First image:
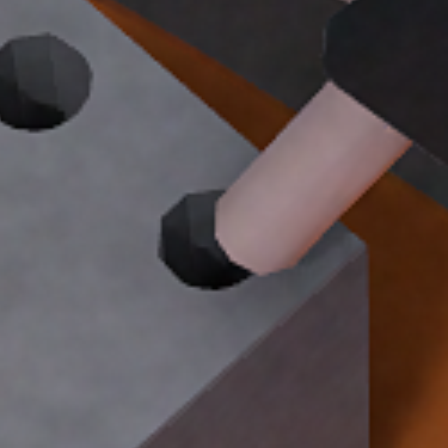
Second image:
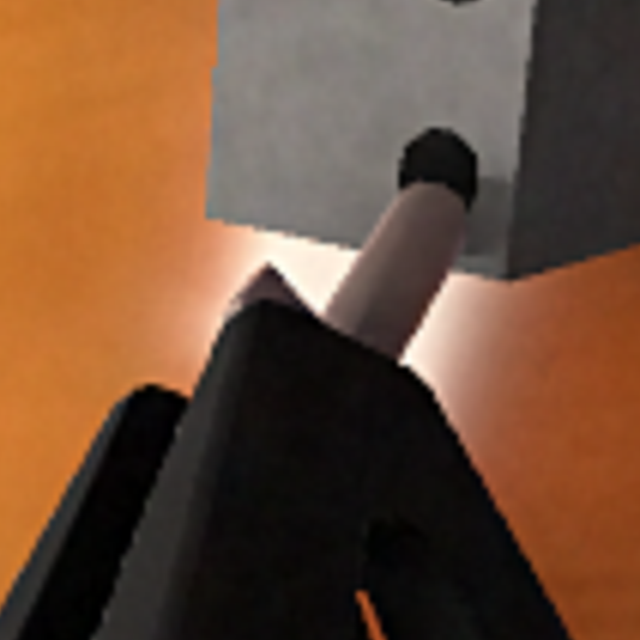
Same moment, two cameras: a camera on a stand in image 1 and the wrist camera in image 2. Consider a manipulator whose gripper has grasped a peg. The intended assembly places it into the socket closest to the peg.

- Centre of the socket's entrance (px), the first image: (213, 238)
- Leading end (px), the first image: (259, 229)
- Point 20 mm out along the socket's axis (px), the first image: (201, 86)
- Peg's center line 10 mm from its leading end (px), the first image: (319, 165)
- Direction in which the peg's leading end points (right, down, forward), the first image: [-0.35, 0.30, 0.89]
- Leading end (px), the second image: (431, 218)
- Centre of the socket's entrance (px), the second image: (438, 175)
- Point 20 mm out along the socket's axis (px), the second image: (294, 198)
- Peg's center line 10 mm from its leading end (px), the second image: (394, 280)
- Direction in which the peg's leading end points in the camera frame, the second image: [0.30, -0.52, 0.80]
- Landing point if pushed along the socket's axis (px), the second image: (451, 214)
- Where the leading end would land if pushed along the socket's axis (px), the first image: (260, 251)
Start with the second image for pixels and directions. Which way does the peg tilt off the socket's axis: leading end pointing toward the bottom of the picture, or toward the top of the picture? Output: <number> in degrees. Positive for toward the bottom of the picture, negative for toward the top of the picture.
-22.4
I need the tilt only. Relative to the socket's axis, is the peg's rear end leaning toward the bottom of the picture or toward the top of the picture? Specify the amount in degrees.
22.4° down
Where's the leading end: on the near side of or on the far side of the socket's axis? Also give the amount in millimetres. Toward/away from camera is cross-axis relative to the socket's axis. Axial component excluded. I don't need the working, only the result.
0.5 mm to the near side
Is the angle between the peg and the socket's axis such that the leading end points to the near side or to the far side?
Far side
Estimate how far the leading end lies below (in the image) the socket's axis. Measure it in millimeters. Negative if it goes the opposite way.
+3.2
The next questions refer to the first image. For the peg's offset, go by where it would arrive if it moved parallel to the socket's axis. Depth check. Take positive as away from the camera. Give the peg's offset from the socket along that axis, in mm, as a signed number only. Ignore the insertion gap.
-1.2
